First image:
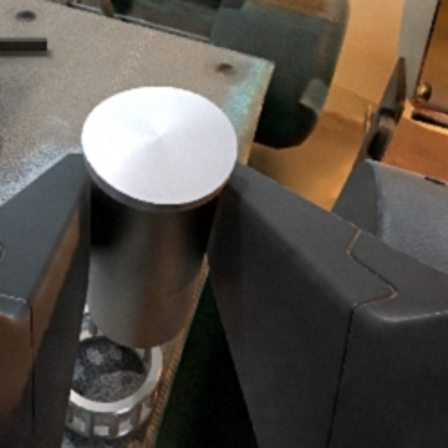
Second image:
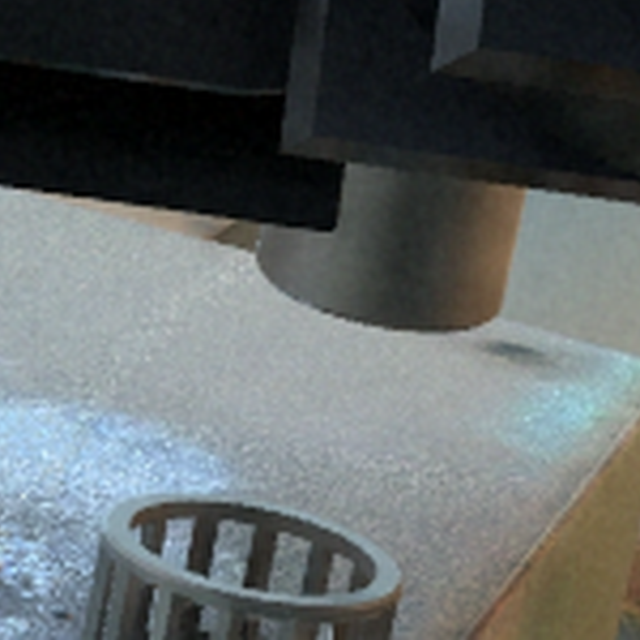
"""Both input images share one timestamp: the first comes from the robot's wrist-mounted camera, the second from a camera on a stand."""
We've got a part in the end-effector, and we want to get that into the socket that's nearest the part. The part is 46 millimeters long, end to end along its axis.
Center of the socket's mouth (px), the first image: (104, 353)
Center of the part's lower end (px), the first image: (138, 297)
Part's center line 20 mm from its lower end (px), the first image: (146, 239)
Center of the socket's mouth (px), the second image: (252, 547)
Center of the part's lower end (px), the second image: (377, 288)
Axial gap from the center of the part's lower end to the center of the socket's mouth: 23 mm
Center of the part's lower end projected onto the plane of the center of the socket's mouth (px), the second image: (321, 560)
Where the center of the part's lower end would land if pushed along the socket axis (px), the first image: (130, 357)
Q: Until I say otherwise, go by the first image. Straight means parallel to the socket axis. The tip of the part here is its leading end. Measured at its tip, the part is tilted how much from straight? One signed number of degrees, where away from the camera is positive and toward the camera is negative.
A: +3°
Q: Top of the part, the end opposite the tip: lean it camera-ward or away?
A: Away
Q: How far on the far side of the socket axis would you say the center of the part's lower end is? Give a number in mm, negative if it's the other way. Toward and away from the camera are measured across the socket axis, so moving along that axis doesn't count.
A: 0
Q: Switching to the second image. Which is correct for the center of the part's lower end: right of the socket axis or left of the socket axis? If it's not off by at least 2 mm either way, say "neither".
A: Right
